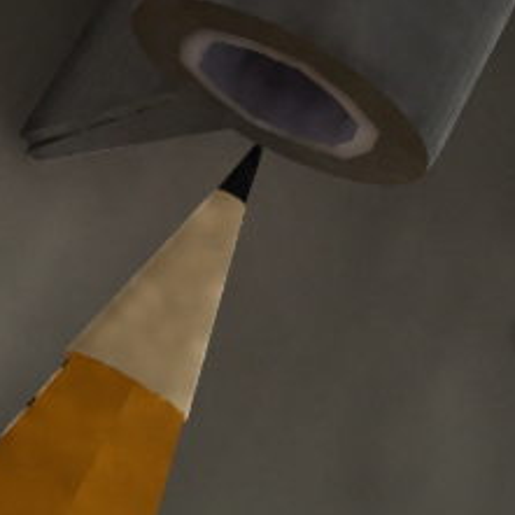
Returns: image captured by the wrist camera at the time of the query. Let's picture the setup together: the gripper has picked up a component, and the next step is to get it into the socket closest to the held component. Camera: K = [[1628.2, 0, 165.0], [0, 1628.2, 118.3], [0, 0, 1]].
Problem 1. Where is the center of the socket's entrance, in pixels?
(276, 95)
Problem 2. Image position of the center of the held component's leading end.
(259, 146)
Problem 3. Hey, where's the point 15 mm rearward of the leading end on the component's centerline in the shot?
(73, 479)
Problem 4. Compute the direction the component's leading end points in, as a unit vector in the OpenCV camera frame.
[0.48, -0.83, 0.29]
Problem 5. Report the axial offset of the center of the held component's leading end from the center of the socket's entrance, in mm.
1.0 mm
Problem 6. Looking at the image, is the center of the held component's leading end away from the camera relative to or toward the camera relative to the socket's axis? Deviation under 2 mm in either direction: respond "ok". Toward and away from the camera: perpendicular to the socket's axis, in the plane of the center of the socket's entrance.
Away
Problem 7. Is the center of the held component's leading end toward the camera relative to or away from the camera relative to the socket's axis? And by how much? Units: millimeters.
Away, 3.6 mm
